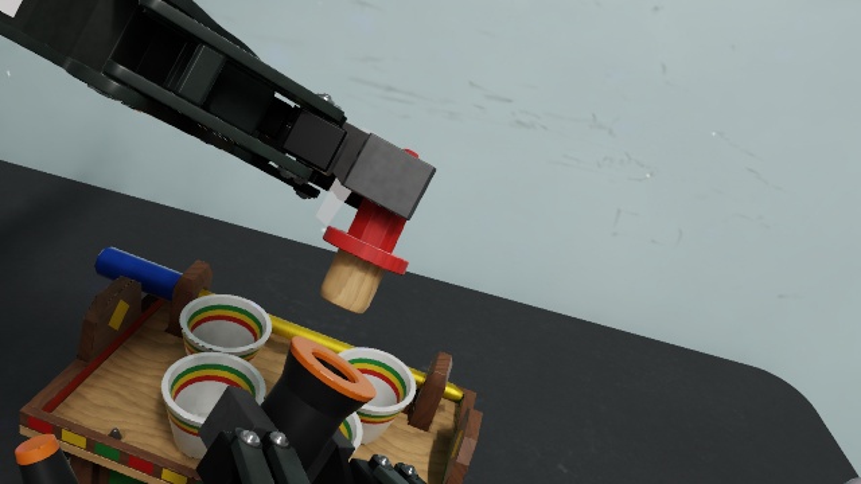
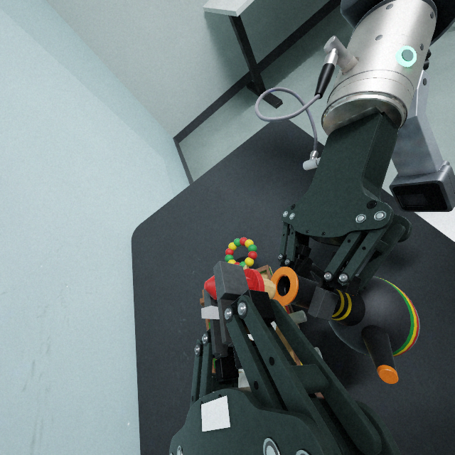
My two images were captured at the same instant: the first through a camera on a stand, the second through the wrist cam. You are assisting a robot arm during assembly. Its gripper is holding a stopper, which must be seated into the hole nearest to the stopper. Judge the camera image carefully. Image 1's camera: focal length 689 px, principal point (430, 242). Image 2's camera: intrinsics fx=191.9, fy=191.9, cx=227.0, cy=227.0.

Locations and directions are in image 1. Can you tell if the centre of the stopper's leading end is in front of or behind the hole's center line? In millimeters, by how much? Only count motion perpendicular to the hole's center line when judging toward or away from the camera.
In front, 1.7 mm
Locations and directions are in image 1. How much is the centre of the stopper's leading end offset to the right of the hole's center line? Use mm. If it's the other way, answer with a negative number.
-8.1
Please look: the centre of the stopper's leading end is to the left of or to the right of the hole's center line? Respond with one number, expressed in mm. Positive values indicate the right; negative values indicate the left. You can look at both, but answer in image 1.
-8.1
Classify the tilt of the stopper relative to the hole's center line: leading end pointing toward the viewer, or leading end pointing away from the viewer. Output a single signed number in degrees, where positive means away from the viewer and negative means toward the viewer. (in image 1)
-1
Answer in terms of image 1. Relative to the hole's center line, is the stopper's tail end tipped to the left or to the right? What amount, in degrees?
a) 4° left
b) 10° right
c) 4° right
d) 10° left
d
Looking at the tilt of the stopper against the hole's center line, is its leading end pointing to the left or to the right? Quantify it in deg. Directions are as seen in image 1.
Right, 10°
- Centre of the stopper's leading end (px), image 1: (341, 304)
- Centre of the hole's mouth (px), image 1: (334, 365)
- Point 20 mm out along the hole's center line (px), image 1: (377, 305)
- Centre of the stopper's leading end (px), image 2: (268, 290)
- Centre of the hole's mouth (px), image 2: (282, 285)
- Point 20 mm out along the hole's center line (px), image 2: (259, 278)
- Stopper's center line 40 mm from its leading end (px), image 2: (214, 286)
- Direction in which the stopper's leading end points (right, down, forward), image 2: [0.85, 0.21, 0.48]
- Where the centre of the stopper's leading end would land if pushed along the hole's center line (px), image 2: (286, 295)
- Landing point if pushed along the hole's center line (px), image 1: (309, 350)
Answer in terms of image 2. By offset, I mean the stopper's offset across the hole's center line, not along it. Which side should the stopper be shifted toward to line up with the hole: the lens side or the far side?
the far side
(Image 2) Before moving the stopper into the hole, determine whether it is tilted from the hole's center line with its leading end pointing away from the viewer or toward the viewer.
Away
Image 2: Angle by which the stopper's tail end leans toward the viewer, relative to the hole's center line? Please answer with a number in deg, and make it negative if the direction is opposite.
5
